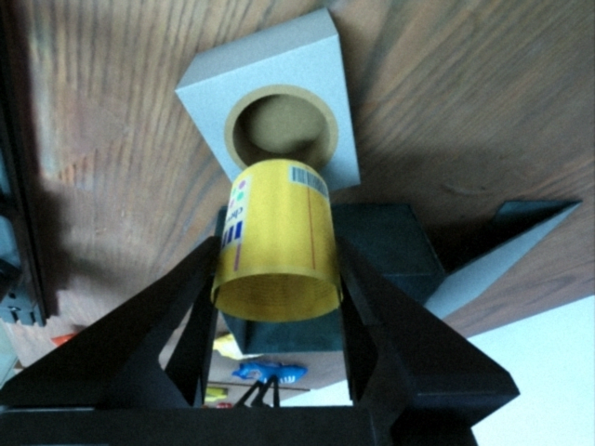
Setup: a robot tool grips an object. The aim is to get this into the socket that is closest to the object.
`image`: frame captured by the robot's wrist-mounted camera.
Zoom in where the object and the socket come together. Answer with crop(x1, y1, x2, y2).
crop(150, 100, 450, 400)
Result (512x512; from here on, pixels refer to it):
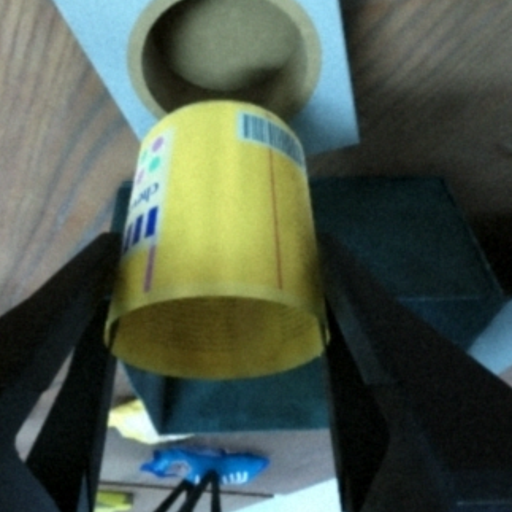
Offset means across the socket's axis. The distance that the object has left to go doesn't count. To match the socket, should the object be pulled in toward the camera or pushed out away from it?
Pulled in
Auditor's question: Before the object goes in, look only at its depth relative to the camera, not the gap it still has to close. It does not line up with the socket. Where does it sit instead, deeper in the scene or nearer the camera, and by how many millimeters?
Deeper in the scene, 17.9 mm
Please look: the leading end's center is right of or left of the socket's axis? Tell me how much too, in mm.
Left, 0.7 mm
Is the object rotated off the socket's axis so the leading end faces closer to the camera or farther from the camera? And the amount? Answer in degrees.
Closer, 4°
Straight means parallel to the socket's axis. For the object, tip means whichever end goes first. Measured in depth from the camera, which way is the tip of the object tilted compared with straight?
Toward the camera
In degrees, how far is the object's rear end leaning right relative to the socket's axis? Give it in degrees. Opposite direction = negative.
-1
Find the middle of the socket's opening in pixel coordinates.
(225, 70)
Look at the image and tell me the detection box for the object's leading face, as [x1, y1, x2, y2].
[147, 96, 296, 199]
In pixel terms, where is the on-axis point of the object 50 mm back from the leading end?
(219, 294)
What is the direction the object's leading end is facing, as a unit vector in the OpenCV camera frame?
[-0.02, -0.80, 0.61]
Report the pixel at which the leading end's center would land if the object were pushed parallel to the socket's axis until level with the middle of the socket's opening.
(222, 115)
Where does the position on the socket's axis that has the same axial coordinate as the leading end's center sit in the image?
(225, 109)
